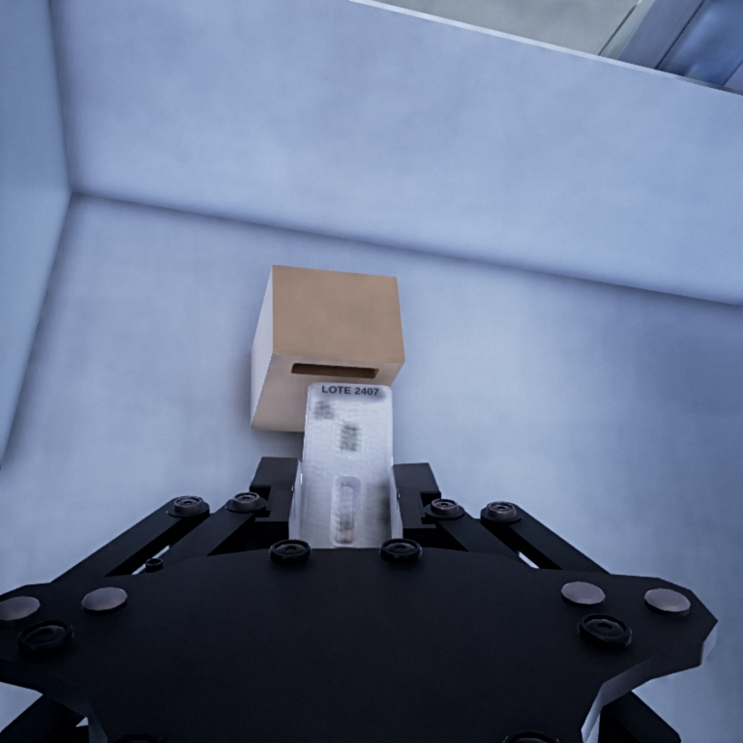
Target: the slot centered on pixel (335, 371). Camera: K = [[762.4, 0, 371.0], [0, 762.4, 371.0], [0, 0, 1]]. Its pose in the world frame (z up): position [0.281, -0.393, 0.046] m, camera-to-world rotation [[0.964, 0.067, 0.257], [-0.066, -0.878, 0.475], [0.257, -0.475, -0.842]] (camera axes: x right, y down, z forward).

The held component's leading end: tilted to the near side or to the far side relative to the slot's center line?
Far side
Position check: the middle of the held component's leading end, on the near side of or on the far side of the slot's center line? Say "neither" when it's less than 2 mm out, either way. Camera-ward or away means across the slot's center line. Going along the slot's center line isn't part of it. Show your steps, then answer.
Leading end at x=350, y=388, slot at x=335, y=371
Gap along the axis ≈ 1.8 mm
Pushed straight in, it lands at x=349, y=381
Its miss has a component of 11.4 px to the far side
Scale that way ≈ 1.96 px/mm
Offset = 11.4 / 1.96 = 5.8 mm
Answer: Far side
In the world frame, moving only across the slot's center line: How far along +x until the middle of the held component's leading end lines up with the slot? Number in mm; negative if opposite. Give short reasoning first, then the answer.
Move right ≈ -3.4 mm, along [0.97, 0.00, 0.25]
Move to the far side ≈ -5.8 mm, along [0.25, 0.00, -0.97]
x: -3.4 × 0.97 + -5.8 × 0.25 = -4.7 mm
Answer: -4.7
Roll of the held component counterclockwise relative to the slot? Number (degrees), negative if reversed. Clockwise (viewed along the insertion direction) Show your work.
Across its leading end, its midline runs from x=309, y=386 to x=391, y=390
Matched to the slot, that would run from x=309, y=381 to x=389, y=394
So it's rolled about 10° counterclockwise
Answer: +10
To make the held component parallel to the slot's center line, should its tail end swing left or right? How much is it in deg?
Right, 5°
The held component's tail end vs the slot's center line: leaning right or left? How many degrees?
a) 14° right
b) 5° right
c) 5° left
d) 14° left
c
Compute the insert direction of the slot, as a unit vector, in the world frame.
[0.00, 1.00, 0.00]
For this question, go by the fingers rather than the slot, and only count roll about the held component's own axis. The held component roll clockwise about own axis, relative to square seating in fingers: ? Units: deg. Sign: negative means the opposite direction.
+1
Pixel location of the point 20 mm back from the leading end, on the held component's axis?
x=347, y=459
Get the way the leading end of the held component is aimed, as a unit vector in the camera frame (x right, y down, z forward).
[0.01, -0.79, 0.62]
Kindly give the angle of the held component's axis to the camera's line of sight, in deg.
53°
